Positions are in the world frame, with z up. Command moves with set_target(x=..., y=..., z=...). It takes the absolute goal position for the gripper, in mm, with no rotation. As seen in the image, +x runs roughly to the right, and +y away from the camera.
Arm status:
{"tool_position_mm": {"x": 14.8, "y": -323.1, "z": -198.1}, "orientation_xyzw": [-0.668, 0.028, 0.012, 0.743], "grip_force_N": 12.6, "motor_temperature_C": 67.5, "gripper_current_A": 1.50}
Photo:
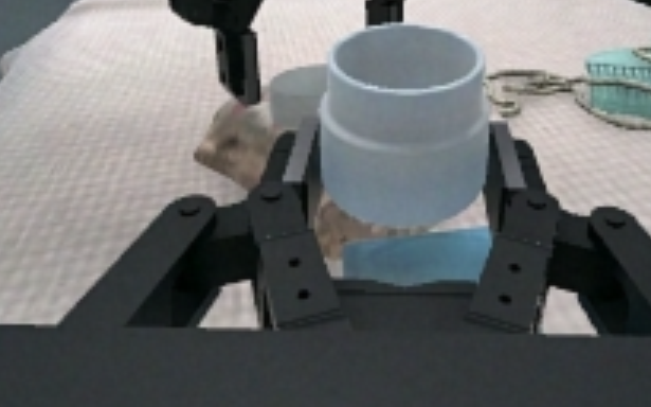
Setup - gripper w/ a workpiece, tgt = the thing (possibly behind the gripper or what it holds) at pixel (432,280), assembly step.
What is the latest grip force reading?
12.6 N
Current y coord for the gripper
-323.1
